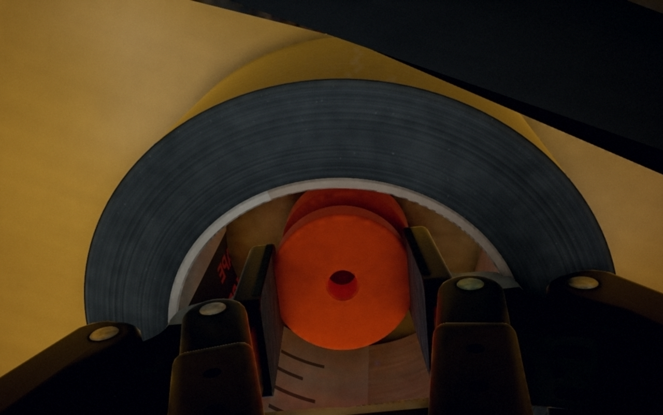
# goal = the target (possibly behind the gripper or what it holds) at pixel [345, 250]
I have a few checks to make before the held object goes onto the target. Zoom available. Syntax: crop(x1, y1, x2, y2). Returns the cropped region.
crop(230, 140, 450, 360)
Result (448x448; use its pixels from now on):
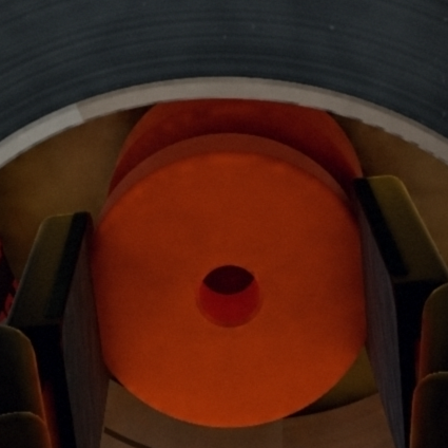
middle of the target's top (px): (234, 225)
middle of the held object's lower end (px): (227, 266)
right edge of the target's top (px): (366, 239)
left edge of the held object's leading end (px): (88, 254)
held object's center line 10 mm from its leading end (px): (229, 295)
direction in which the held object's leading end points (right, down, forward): [-0.01, -0.25, 0.97]
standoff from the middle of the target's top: 10.5 mm
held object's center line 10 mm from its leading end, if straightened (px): (223, 308)
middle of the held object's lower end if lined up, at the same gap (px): (230, 264)
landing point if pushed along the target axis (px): (231, 227)
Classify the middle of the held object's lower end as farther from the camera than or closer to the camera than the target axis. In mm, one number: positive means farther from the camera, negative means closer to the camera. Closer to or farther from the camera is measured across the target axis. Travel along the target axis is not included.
+0.3
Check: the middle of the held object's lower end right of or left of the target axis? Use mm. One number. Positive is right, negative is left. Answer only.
-0.4
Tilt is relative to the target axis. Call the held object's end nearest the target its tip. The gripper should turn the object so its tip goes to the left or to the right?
So the tip goes to the right.
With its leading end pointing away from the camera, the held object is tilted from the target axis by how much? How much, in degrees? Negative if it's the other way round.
+11
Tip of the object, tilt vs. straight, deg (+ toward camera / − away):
-11°
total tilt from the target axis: 11 degrees
